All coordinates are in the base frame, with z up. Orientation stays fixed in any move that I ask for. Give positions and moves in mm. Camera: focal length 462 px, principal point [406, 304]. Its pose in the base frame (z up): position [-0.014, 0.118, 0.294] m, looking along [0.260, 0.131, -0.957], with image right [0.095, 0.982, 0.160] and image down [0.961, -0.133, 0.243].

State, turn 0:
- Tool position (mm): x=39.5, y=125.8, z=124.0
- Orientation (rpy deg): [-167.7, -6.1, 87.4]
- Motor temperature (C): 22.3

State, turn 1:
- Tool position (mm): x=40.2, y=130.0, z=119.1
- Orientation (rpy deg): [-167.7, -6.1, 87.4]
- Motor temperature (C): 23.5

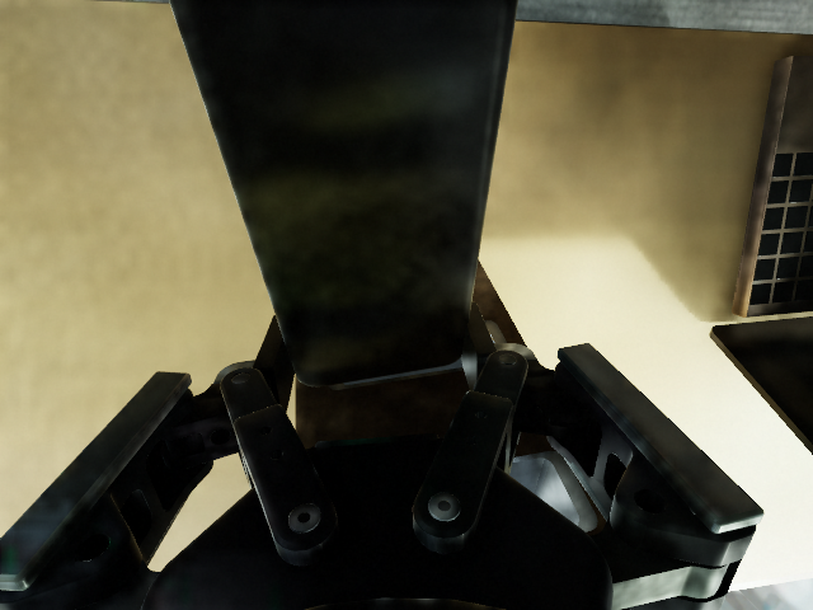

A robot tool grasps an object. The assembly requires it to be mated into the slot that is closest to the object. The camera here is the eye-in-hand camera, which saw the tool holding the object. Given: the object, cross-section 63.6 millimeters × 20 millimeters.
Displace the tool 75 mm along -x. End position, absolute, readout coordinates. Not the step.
x=-34.8, y=130.0, z=119.1
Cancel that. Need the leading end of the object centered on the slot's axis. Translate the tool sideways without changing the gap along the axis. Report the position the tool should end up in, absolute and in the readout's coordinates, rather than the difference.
x=37.6, y=147.0, z=113.4
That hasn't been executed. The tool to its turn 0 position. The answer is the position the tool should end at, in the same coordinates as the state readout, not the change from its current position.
x=39.5, y=125.8, z=124.0
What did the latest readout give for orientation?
[-167.7, -6.1, 87.4]
